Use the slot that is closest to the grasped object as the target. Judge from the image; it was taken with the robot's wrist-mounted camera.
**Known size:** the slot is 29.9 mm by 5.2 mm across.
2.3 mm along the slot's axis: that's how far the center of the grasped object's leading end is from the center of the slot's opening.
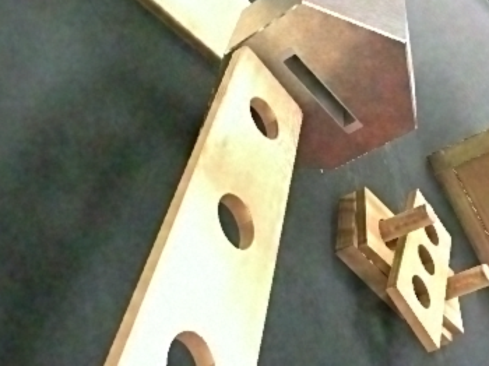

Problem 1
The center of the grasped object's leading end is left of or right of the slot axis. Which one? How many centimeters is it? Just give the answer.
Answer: 1.6 cm left
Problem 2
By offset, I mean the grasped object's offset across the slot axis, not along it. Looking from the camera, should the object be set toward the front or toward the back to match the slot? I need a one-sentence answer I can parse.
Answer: It should be set toward the back.
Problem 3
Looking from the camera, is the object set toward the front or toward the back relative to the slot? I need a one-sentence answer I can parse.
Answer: It is set toward the front.
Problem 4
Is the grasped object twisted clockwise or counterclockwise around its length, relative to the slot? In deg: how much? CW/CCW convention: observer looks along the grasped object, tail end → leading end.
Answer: 2° clockwise
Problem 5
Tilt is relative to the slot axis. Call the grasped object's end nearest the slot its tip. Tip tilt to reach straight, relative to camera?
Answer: 3° toward the camera.
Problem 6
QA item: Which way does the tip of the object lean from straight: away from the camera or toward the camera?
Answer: The tip leans 3° away from the camera.
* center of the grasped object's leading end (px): x=269, y=80
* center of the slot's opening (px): x=319, y=91
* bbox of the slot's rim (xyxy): [282, 53, 356, 127]
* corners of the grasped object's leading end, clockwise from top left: x=234, y=50, x=246, y=42, x=303, y=110, x=291, y=116
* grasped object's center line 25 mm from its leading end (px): x=254, y=131
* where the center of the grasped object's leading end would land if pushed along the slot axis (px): x=270, y=76
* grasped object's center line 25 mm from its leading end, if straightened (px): x=253, y=135
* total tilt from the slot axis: 3°
